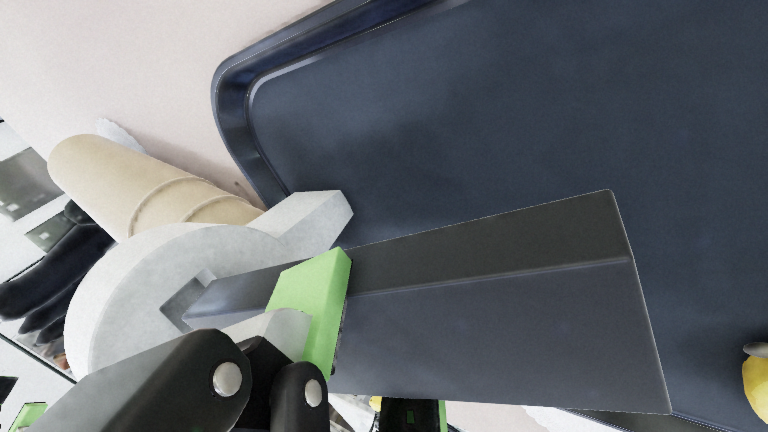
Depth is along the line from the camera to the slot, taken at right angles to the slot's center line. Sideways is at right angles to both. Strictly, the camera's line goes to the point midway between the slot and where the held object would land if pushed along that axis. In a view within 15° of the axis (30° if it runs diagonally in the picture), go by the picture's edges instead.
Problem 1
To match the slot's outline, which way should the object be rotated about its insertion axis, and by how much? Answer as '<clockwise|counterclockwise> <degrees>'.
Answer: clockwise 3
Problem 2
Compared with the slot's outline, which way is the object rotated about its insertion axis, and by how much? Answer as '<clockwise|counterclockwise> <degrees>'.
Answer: counterclockwise 3
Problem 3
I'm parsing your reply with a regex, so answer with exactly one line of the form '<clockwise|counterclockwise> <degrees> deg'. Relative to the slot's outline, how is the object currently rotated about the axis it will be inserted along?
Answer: counterclockwise 3 deg
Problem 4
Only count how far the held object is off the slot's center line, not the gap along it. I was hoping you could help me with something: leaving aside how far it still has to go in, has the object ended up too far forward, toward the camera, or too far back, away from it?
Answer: back
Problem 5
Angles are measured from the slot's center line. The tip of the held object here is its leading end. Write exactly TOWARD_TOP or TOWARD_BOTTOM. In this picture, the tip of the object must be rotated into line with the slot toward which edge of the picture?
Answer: TOWARD_TOP
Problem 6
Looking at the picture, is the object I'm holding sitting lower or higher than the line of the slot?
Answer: higher
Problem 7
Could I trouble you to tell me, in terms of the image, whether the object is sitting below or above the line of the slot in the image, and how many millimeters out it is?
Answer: Above, 1 mm
